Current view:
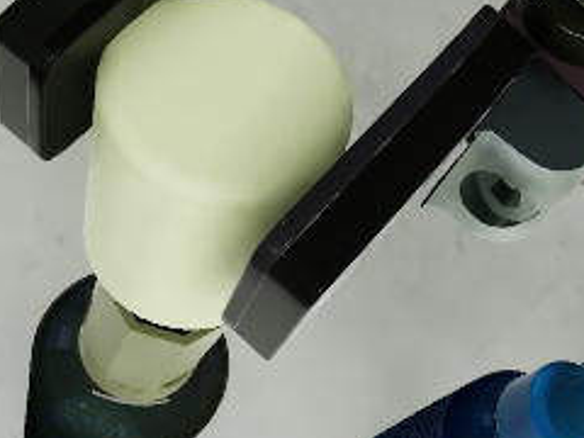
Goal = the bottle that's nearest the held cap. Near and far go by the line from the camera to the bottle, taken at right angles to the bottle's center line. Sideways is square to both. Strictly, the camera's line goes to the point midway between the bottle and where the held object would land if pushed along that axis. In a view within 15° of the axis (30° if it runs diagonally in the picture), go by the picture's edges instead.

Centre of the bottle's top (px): [174, 273]
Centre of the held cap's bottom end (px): [184, 239]
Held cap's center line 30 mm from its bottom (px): [231, 112]
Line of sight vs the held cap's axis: 26 degrees
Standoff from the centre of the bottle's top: 18 mm
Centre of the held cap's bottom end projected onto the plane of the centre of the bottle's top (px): [160, 283]
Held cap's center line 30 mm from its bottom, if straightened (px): [241, 133]

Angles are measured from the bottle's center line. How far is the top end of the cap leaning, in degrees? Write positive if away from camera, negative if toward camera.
+3°

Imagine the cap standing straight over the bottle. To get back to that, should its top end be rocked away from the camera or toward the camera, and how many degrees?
Toward the camera, 3 degrees.

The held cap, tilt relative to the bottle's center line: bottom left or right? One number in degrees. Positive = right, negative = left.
4

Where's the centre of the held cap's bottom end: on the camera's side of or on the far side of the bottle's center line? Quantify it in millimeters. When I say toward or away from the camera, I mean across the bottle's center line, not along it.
Camera's side, 2 mm

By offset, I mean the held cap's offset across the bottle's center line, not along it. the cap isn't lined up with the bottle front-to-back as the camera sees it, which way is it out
forward, toward the camera
